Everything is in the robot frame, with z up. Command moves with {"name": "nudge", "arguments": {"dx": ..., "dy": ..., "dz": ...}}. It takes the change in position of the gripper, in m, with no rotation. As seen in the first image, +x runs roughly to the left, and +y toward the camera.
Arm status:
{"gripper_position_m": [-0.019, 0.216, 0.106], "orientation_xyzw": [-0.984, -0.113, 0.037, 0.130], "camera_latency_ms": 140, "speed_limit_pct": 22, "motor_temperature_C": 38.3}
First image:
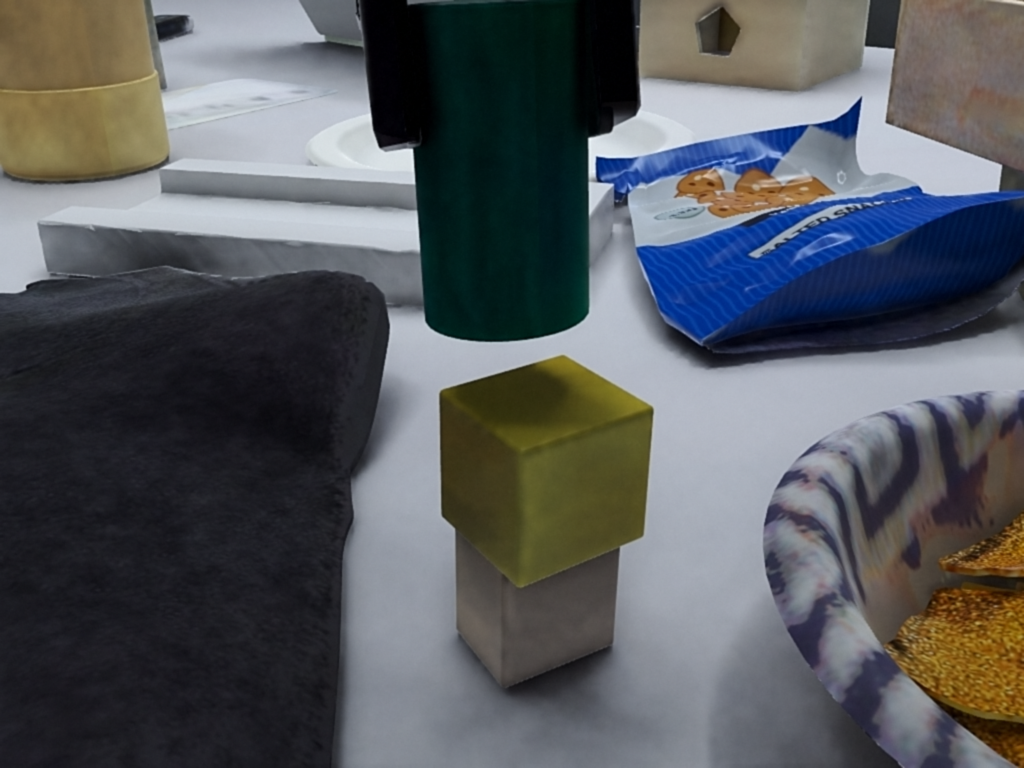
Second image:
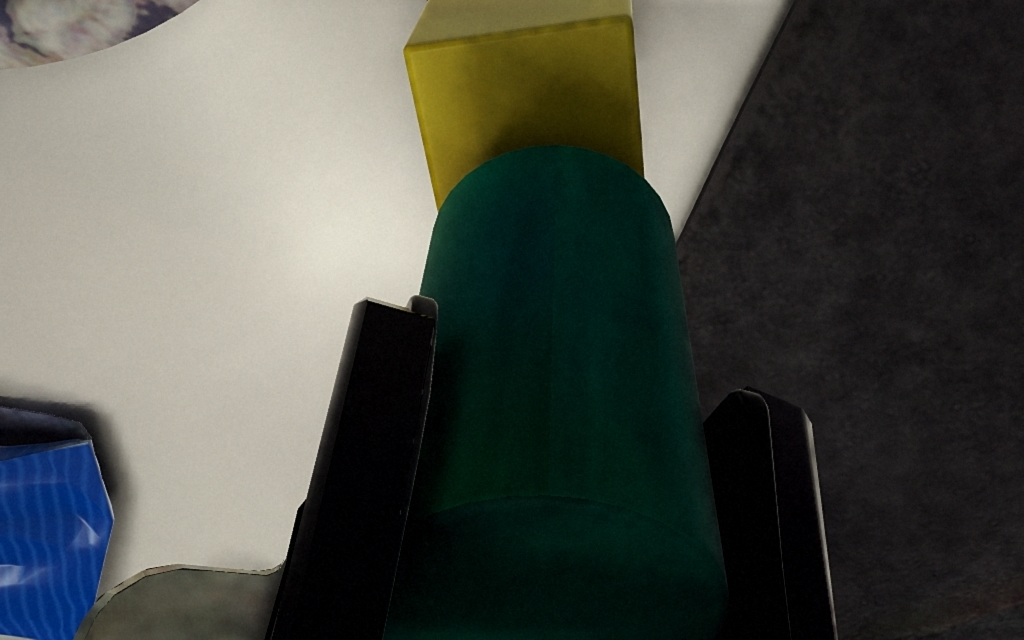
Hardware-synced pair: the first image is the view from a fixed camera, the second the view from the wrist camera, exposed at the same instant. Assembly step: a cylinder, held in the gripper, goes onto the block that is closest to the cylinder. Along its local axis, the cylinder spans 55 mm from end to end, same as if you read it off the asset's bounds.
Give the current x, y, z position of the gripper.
[-0.019, 0.216, 0.106]
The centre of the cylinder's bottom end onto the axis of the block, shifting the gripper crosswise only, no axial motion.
{"name": "nudge", "arguments": {"dx": -0.007, "dy": 0.006, "dz": 0.000}}
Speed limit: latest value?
22%
